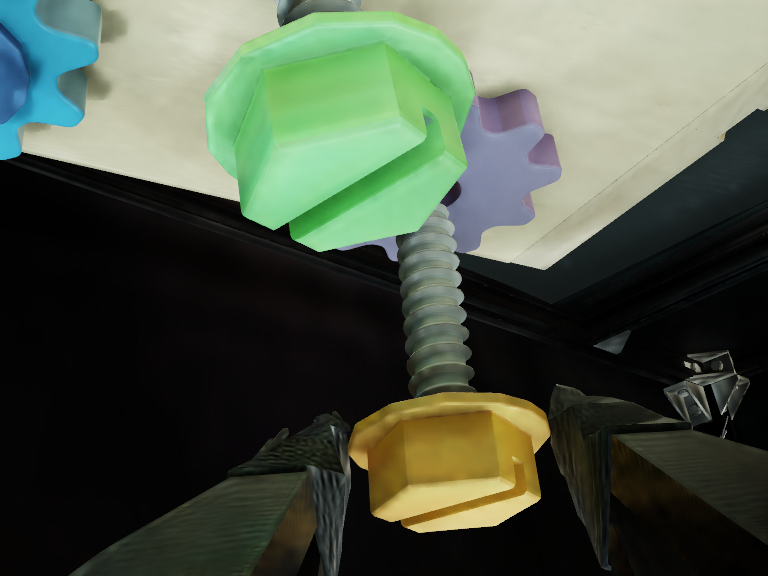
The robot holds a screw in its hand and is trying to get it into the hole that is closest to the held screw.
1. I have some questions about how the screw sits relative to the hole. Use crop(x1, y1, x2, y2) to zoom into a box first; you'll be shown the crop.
crop(240, 160, 560, 480)
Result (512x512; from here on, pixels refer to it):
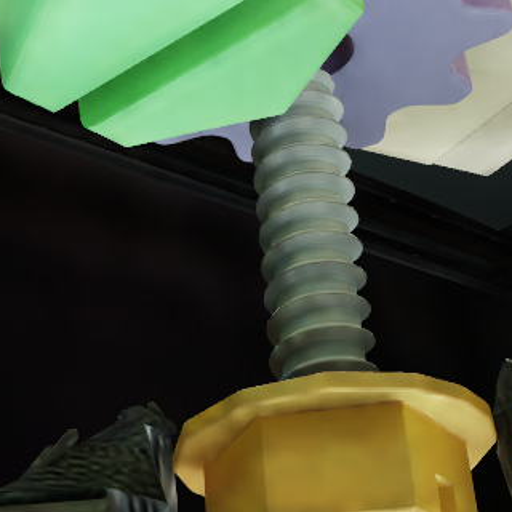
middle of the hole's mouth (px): (301, 55)
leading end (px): (290, 88)
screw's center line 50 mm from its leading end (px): (331, 466)
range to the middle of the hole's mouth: 16.7 cm
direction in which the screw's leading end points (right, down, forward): [-0.06, -0.84, 0.54]
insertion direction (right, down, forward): [-0.10, -0.88, 0.47]
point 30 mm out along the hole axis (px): (334, 267)
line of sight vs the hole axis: 56 degrees
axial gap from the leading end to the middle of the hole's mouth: 5 mm
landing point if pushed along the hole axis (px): (285, 56)

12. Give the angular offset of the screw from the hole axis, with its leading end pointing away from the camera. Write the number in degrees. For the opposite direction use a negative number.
5

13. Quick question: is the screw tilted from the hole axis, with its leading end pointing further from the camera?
yes

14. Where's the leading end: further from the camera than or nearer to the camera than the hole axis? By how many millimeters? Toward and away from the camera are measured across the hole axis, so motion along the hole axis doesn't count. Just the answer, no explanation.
0 mm

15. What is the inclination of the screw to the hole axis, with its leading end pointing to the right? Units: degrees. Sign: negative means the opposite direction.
2
